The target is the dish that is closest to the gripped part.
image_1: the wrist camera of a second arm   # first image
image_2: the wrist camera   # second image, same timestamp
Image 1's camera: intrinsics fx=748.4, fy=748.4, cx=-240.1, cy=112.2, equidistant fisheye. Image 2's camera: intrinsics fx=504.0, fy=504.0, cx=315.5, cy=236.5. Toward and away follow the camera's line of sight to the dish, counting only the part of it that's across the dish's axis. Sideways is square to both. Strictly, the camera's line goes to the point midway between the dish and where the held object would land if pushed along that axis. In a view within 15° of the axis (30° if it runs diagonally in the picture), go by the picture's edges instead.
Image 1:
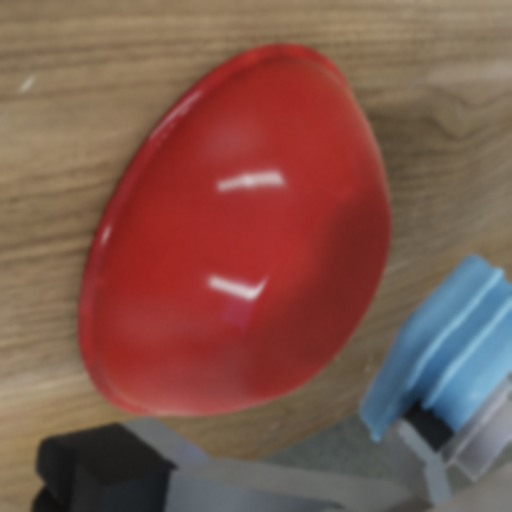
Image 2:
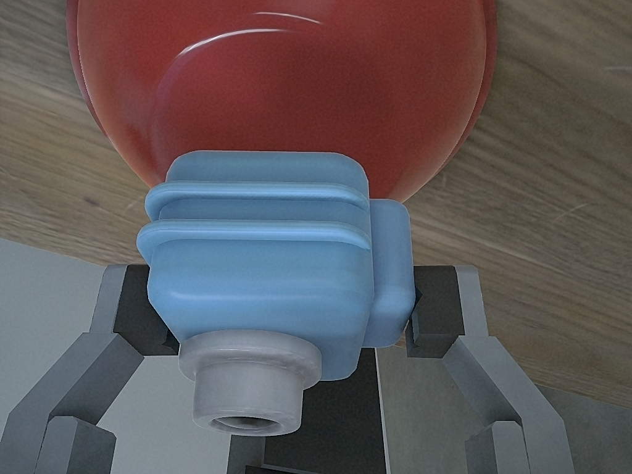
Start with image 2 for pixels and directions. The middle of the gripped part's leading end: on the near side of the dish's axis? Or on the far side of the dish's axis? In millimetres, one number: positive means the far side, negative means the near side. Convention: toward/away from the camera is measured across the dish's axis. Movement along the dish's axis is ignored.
-8

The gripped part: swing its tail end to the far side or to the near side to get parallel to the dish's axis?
near side

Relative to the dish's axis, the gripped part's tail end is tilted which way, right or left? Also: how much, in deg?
1° right

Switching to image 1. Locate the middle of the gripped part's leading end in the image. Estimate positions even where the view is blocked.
[413, 333]

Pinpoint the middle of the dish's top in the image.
[324, 297]

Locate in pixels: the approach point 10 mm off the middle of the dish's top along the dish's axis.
[343, 310]

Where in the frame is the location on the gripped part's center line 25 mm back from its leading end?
[461, 383]

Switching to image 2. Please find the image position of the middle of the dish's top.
[277, 150]

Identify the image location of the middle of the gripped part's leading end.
[275, 218]

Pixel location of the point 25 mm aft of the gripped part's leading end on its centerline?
[270, 306]

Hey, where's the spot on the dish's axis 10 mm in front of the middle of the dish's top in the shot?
[275, 168]

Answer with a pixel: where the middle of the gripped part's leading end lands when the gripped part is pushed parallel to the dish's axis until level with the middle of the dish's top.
[283, 130]

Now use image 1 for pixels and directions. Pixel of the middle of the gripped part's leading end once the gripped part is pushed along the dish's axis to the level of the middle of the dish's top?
[329, 278]
